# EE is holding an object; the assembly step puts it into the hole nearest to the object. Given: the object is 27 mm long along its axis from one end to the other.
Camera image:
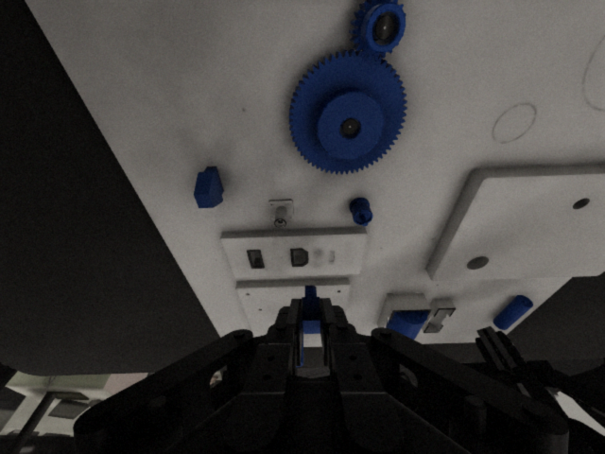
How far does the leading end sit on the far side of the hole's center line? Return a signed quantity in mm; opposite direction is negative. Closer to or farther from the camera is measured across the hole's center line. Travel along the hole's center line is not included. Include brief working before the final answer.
Leading end at (310, 291), hole at (299, 257)
Gap along the axis ≈ 33.4 mm
Pushed straight in, it lands at (309, 257)
Its miss has a component of 0.2 px to the near side
Scale that way ≈ 0.8 px/mm
Offset = 0.2 / 0.8 = 0.2 mm
So: -0.2
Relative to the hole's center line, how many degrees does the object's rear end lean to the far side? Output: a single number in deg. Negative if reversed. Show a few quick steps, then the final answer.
If it were straight, the object would be seen about 56° from end-on
It's seen about 60° from end-on
Its rear end leans 60 - 56 = 4° to the far side, so its leading end points to the near side
So: +4
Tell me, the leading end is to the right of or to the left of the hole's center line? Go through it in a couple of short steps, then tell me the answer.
Leading end at (310, 291), hole at (299, 257)
Gap along the axis ≈ 33.4 mm
Pushed straight in, it lands at (309, 257)
Its miss has a component of 9.9 px right
Scale that way ≈ 1.18 px/mm
Offset = 9.9 / 1.18 = 8.4 mm
So: Right
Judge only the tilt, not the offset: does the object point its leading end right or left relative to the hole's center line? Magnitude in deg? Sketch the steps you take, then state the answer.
Leading end at (310, 291)
20 mm back along its center line: (311, 317)
If it were straight, that would be at (312, 316)
The difference has a component of 0.4 px left
At about 1.48 px/mm, that's 0.4 / 1.48 = 0.3 mm
Its rear end leans asin(0.3 / 20) = 1° that way, so its leading end points right
So: 1° right
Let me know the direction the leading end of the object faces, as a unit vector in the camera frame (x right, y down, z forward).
[0.00, -0.70, 0.71]
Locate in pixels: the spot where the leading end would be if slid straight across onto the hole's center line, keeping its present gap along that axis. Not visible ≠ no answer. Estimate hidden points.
(299, 291)
